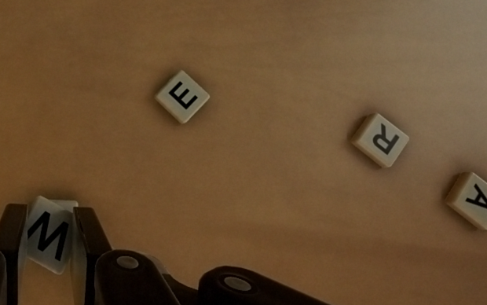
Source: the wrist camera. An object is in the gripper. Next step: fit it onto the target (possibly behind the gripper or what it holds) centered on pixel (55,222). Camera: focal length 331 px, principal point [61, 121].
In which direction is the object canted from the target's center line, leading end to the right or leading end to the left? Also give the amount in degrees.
left, 1°
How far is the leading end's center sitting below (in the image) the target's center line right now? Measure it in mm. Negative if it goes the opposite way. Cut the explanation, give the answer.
0.4
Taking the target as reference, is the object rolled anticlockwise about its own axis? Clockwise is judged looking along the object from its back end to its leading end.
no
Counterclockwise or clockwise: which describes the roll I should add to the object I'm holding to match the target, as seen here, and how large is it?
Counterclockwise, 26°.
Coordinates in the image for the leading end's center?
[49, 233]
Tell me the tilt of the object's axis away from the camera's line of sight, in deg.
6°
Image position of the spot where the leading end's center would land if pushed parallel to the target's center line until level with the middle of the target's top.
[49, 223]
